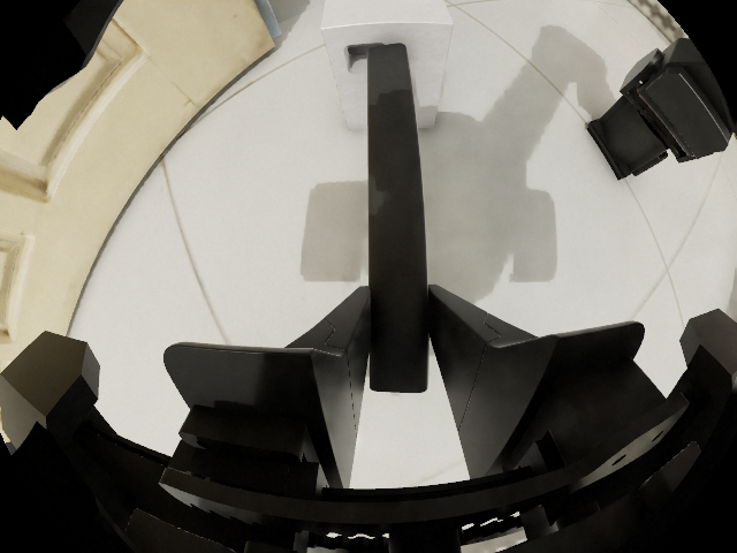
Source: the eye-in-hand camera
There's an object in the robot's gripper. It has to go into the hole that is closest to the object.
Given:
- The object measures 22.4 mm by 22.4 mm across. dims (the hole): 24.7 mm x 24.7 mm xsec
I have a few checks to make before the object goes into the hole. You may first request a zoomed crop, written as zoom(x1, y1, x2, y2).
zoom(300, 0, 480, 180)
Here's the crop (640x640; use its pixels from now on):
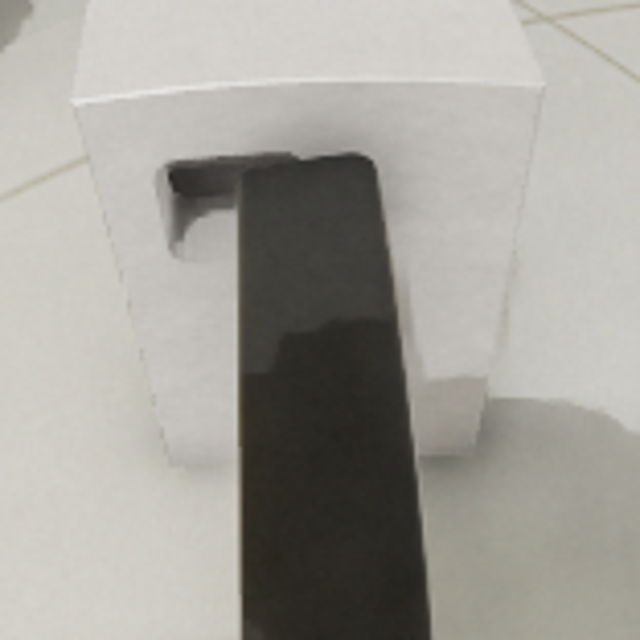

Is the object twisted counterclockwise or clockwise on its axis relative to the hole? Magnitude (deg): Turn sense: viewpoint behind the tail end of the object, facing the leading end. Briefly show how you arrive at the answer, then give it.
Across its leading end, its midline runs from (247,217) to (383,198)
Matched to the hole, that would run from (246,210) to (383,206)
So it's rolled about 9° counterclockwise
So: counterclockwise, 9 degrees

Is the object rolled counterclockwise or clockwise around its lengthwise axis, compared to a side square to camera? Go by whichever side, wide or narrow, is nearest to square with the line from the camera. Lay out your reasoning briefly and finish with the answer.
Across its leading end, its midline runs from (247,217) to (383,198)
Square to the camera, that would run from (246,211) to (383,204)
So it's rolled about 7° counterclockwise
So: counterclockwise

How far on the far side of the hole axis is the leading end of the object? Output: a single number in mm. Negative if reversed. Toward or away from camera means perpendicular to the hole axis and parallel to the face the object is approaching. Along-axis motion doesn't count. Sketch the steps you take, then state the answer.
Leading end at (315,207), hole at (234,209)
Gap along the axis ≈ 2.9 mm
Pushed straight in, it lands at (313,197)
Its miss has a component of 8.5 px toward the camera
Scale that way ≈ 4.25 px/mm
Offset = 8.5 / 4.25 = 2.0 mm
So: -2.0

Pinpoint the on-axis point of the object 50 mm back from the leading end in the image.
(331,424)

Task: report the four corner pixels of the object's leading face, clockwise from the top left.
(230,169), (373,147), (391,245), (263,262)

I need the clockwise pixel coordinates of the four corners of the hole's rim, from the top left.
(149,163), (306,151), (311,255), (171,265)

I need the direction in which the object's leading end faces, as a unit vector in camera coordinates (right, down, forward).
[-0.01, -0.99, 0.11]

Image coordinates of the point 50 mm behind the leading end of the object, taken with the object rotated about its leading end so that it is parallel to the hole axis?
(337,427)
